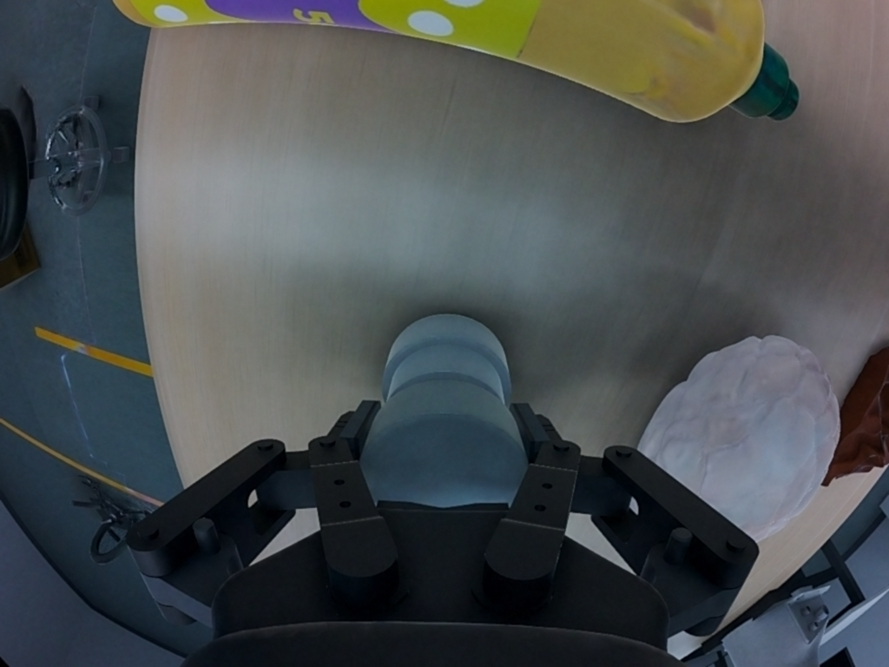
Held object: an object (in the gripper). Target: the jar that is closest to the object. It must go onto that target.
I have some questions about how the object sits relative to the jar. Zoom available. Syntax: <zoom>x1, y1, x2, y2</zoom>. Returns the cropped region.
<zoom>350, 320, 550, 520</zoom>
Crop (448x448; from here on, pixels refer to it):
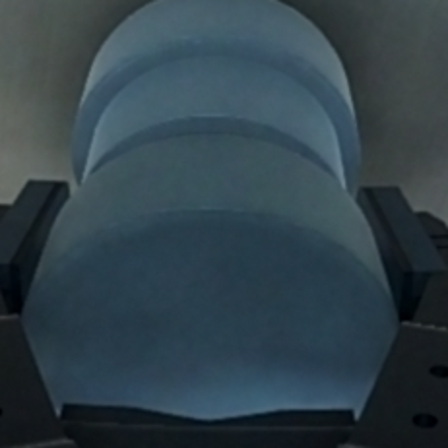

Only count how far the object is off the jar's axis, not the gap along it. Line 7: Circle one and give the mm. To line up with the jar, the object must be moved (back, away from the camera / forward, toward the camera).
Forward, toward the camera, 6.0 mm

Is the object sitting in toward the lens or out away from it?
out

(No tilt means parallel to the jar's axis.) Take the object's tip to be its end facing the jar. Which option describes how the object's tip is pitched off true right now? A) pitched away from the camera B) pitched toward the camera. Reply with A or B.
A

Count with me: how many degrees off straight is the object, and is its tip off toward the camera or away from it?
9.9 degrees, away from the camera.
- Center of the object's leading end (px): (211, 287)
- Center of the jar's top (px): (212, 231)
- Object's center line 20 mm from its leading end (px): (209, 365)
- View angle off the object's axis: 33.2°
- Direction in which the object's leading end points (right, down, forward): [0.01, -0.29, 0.96]
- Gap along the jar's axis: 0.68 cm
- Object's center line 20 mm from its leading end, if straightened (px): (207, 383)
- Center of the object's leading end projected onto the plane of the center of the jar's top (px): (212, 259)
